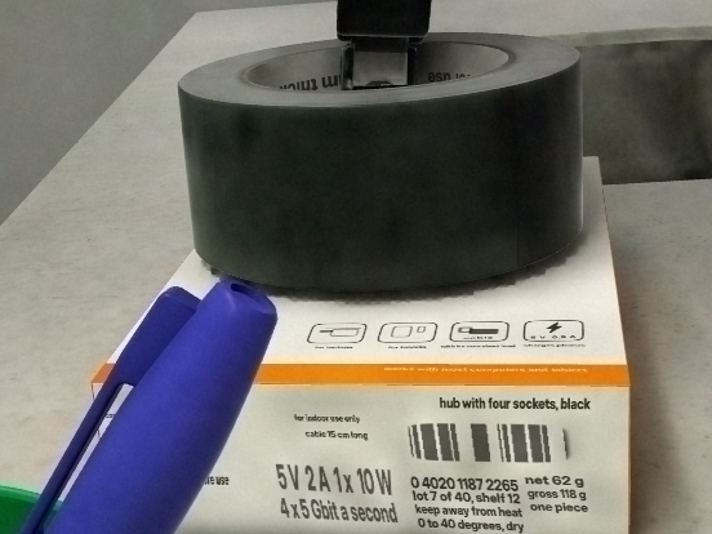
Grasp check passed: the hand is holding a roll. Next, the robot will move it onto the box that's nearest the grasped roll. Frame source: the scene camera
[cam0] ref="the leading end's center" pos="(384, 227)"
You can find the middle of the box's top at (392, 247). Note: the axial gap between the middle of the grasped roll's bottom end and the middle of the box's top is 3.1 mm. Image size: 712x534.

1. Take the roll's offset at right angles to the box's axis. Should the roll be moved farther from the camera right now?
No

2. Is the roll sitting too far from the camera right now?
Yes

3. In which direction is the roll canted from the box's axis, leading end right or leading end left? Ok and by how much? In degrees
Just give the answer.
0.2 degrees left

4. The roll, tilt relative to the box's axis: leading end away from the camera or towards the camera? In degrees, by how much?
1.1 degrees towards

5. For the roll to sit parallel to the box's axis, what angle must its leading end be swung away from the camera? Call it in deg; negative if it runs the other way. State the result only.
1.1
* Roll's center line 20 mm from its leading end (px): (381, 163)
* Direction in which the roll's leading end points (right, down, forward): [0.09, 0.95, 0.31]
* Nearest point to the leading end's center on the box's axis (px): (392, 237)
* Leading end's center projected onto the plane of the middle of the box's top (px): (385, 236)
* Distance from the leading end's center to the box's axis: 11.0 mm
